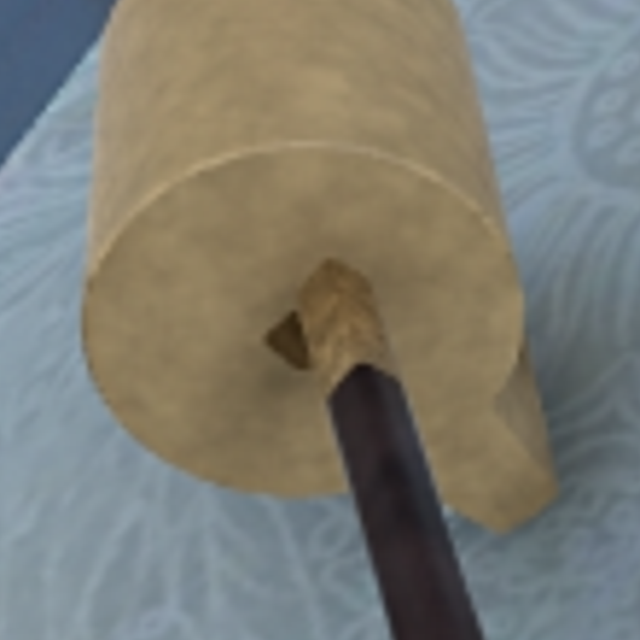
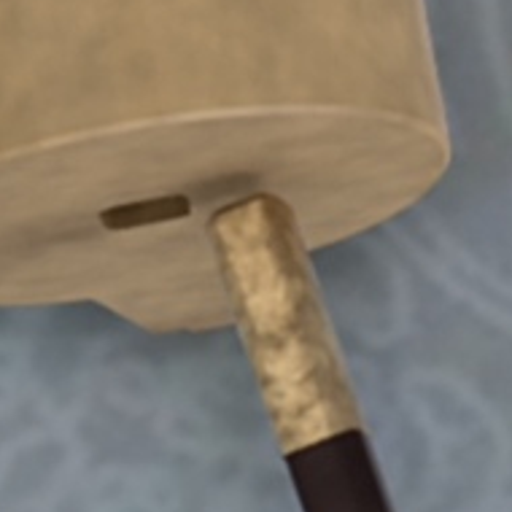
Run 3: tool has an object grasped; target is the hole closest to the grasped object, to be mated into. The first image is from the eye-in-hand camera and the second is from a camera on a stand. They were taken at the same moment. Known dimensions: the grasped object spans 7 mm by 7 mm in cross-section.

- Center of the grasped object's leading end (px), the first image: x=332, y=287
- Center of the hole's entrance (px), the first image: x=304, y=338
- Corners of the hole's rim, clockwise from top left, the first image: x=258, y=339, x=304, y=301, x=350, y=338, x=304, y=374
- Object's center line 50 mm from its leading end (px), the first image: x=417, y=567
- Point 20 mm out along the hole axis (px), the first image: x=312, y=453
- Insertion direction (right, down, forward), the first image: [-0.07, -0.73, 0.68]
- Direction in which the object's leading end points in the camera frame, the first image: [-0.17, -0.64, 0.75]
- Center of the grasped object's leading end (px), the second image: x=244, y=207
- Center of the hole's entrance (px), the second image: x=146, y=212
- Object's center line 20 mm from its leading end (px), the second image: x=319, y=426
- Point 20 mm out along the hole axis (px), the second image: x=186, y=439
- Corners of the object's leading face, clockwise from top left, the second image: x=195, y=214, x=271, y=183, x=293, y=200, x=217, y=231
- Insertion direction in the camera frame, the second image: [-0.17, -0.96, 0.22]
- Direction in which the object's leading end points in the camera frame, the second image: [-0.31, -0.92, 0.24]
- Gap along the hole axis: 0.25 cm
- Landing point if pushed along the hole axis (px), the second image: x=239, y=179
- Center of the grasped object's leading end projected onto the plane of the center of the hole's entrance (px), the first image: x=330, y=274
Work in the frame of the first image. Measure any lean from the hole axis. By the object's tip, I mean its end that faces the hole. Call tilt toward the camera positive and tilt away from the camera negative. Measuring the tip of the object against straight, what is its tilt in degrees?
-5.8°
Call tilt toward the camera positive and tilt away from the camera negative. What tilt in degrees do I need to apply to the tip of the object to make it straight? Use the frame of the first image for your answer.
+5.8°
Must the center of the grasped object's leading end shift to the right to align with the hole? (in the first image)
No
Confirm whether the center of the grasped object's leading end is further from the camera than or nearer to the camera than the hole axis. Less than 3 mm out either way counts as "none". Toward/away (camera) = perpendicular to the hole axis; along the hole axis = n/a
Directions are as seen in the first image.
Nearer
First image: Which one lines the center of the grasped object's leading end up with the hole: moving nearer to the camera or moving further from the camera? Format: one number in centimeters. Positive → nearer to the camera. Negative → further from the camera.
-0.89
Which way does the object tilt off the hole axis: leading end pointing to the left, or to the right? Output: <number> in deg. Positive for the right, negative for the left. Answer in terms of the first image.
-6.1
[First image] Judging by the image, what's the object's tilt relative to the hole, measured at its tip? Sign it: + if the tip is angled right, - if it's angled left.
-6.1°
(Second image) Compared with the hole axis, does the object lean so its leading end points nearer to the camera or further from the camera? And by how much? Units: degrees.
Further, 1.2°
